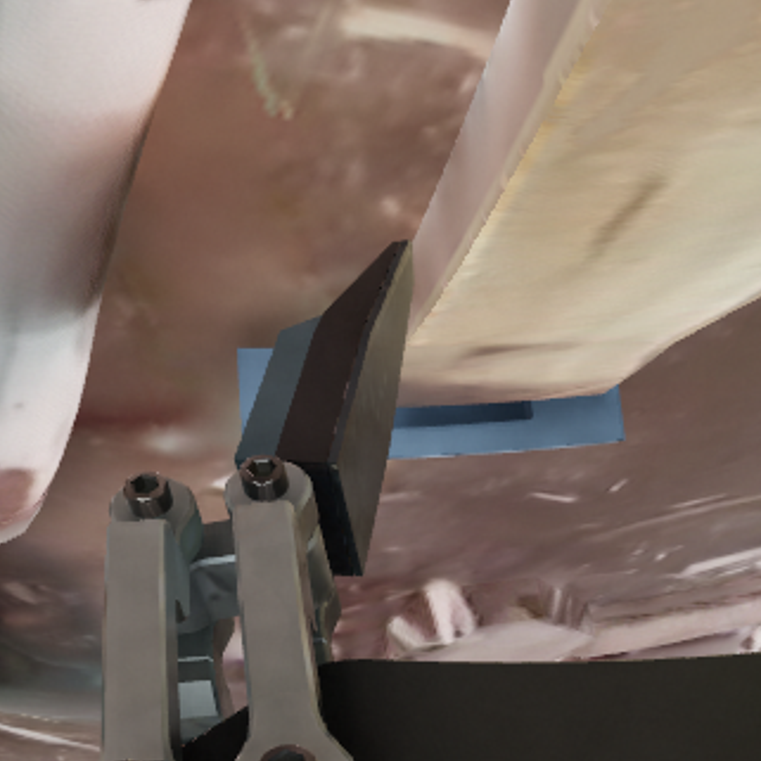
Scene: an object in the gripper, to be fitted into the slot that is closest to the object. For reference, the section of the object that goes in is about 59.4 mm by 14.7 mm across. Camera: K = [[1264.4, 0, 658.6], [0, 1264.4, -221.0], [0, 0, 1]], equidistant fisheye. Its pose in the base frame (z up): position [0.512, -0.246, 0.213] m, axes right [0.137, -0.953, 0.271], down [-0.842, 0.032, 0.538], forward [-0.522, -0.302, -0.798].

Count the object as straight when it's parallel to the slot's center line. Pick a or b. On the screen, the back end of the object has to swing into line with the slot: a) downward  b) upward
a

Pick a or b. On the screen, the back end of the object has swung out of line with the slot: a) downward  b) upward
b

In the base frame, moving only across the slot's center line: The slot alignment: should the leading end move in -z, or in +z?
+z

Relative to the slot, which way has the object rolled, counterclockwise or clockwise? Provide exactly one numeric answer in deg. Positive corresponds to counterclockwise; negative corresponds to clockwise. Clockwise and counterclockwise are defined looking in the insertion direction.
0

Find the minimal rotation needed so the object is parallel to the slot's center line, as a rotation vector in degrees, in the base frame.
[0, -1, 1]

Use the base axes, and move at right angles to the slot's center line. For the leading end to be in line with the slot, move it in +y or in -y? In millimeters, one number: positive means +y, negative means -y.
19.3

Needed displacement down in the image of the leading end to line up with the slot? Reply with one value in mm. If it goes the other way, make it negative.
6.0

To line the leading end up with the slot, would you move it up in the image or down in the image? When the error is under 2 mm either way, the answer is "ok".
Down

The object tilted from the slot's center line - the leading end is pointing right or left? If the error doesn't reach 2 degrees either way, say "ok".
ok

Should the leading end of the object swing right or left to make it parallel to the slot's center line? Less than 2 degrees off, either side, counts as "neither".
neither
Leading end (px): [492, 377]
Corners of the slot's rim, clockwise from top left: [302, 371], [527, 362], [533, 420], [306, 431]
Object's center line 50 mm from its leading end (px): [521, 352]
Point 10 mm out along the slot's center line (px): [420, 395]

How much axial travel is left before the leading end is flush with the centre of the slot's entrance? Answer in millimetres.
Unclear from nearly end-on: about 0 to 36 mm. A side view would settle it.
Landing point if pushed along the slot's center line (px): [487, 381]
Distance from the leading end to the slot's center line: 19.4 mm
